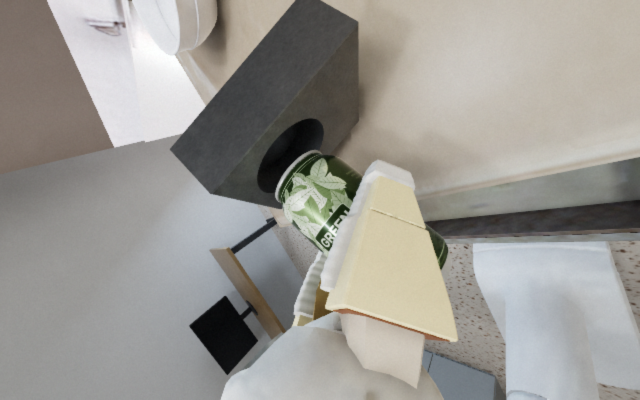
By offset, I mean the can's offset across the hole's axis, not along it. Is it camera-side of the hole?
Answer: No.
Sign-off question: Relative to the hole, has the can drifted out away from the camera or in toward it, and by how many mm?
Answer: Out away from the camera, 14.5 mm
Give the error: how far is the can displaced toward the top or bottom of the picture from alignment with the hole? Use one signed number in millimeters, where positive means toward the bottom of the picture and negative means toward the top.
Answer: +7.6 mm
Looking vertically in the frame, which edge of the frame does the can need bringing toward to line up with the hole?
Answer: The top edge
